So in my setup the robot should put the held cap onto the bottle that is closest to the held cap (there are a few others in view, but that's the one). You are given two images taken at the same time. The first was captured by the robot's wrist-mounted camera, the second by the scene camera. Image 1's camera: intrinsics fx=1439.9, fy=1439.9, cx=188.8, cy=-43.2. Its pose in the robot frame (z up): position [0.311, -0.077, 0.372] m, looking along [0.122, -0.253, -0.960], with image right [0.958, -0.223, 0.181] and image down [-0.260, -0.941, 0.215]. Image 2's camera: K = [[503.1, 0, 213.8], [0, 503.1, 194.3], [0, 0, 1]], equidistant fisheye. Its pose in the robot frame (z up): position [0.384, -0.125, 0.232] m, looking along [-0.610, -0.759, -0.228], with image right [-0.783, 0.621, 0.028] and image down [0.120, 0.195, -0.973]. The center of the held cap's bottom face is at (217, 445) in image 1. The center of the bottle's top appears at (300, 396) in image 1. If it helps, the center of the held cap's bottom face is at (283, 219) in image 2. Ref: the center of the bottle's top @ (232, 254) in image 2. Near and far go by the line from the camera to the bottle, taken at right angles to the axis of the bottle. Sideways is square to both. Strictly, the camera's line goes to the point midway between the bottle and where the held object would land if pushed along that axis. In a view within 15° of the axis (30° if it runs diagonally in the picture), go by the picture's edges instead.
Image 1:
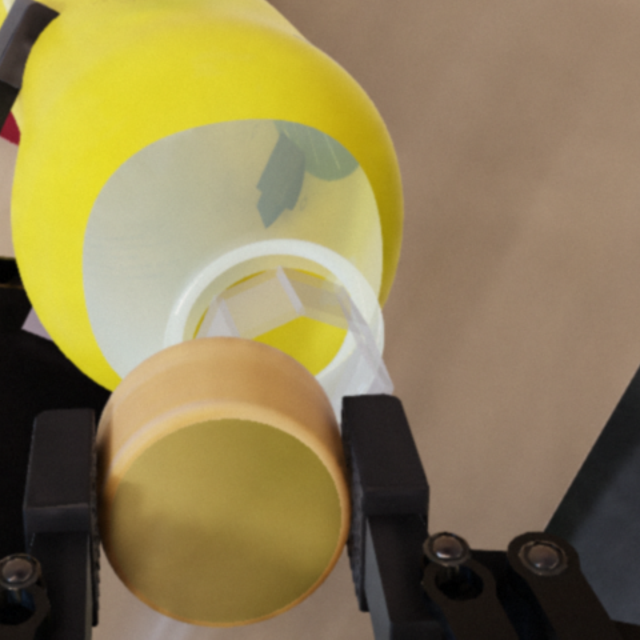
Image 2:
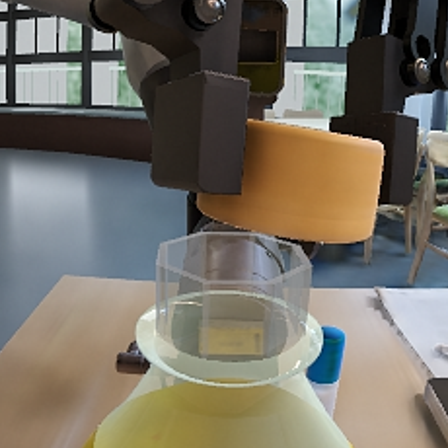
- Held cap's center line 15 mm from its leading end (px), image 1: (225, 516)
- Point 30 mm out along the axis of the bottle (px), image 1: (367, 531)
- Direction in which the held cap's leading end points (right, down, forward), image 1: [-0.04, -0.24, 0.97]
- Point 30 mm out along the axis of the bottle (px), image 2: (239, 65)
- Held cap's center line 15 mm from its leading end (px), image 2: (297, 134)
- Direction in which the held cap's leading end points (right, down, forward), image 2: [-0.15, 0.98, 0.15]
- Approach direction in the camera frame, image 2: [-0.03, 0.97, 0.23]
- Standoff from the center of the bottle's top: 3.8 mm
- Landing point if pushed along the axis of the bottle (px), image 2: (282, 239)
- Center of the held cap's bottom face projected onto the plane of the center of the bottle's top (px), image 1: (211, 429)

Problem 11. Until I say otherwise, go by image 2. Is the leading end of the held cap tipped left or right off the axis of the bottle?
Left

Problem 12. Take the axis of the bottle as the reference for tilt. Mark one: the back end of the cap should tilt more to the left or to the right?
left

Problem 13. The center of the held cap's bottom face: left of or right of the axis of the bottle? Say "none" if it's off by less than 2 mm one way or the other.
Right

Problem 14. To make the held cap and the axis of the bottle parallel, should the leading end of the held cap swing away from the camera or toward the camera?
Away

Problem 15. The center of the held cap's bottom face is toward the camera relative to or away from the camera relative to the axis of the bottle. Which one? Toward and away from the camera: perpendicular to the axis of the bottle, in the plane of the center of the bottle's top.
Away

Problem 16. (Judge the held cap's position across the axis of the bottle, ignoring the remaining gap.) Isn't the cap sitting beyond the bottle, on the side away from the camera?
Yes

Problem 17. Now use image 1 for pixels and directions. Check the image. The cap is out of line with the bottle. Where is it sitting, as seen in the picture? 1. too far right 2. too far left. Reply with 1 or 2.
2
